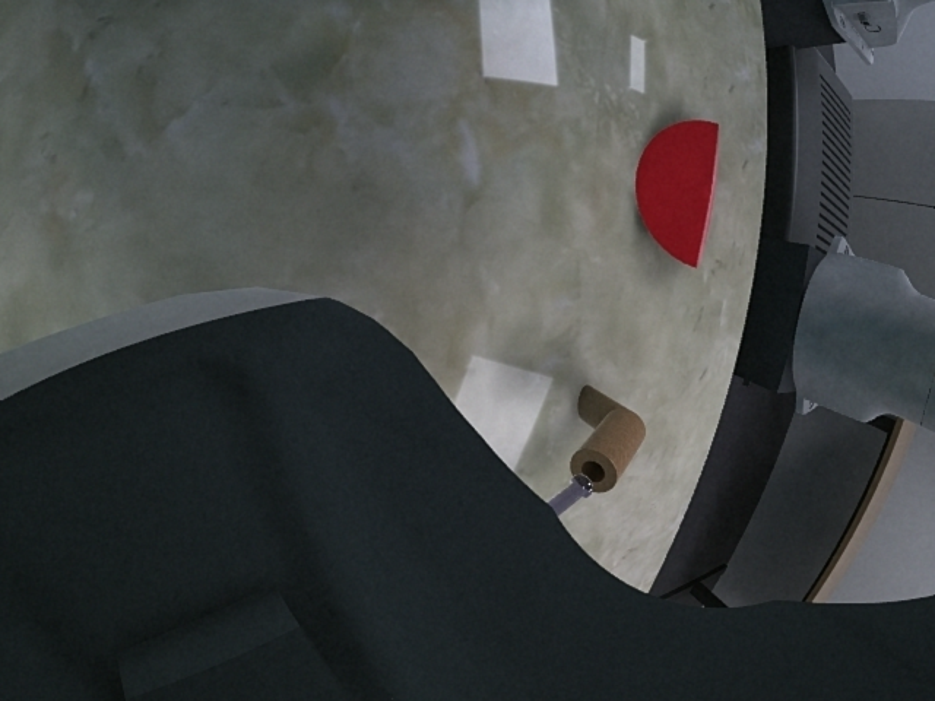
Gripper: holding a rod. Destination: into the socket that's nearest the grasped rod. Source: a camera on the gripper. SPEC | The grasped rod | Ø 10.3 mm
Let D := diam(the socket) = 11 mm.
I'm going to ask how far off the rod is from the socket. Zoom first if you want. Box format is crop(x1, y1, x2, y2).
crop(520, 390, 670, 540)
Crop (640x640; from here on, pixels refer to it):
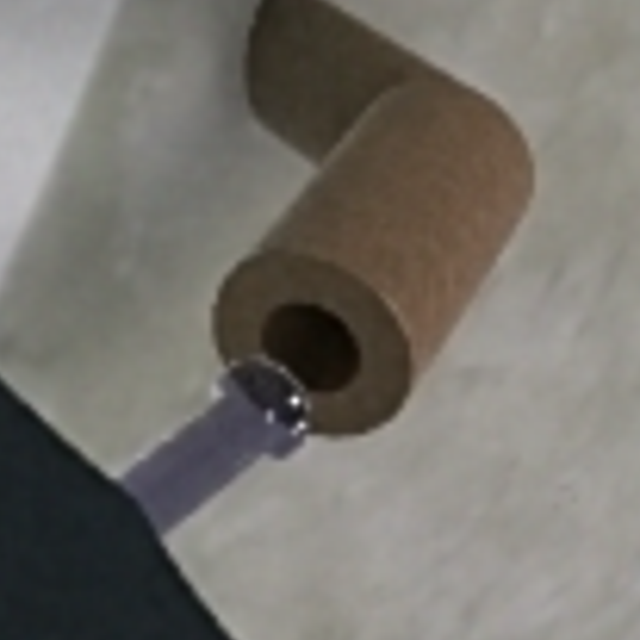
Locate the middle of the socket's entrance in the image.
(310, 348)
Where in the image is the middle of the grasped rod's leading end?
(272, 400)
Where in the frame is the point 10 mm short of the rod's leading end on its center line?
(207, 454)
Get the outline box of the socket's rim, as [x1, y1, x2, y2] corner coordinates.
[260, 301, 361, 394]
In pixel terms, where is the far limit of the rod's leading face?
(250, 429)
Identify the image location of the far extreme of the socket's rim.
(285, 380)
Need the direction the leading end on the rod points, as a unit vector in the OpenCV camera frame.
[0.76, -0.27, 0.59]
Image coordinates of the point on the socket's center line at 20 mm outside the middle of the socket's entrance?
(219, 466)
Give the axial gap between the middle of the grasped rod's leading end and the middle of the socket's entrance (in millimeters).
11.9 mm
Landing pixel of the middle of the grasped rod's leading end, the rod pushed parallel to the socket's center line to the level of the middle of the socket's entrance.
(324, 332)
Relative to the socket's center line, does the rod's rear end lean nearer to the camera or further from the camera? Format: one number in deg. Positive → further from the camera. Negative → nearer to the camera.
3
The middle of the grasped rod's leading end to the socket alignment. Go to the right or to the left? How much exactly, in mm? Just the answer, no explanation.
Left, 0.2 mm
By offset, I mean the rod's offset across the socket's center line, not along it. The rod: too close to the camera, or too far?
Too close
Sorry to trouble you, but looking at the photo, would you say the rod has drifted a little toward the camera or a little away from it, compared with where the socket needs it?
toward
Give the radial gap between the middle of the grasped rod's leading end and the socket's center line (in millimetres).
2.8 mm
